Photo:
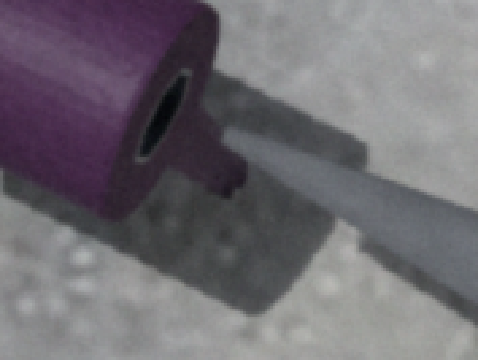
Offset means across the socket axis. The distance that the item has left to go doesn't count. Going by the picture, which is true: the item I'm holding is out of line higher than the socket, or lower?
higher
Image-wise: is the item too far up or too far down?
Too far up
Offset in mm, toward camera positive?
-2.4 mm
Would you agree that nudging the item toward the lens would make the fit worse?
No
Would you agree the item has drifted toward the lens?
No
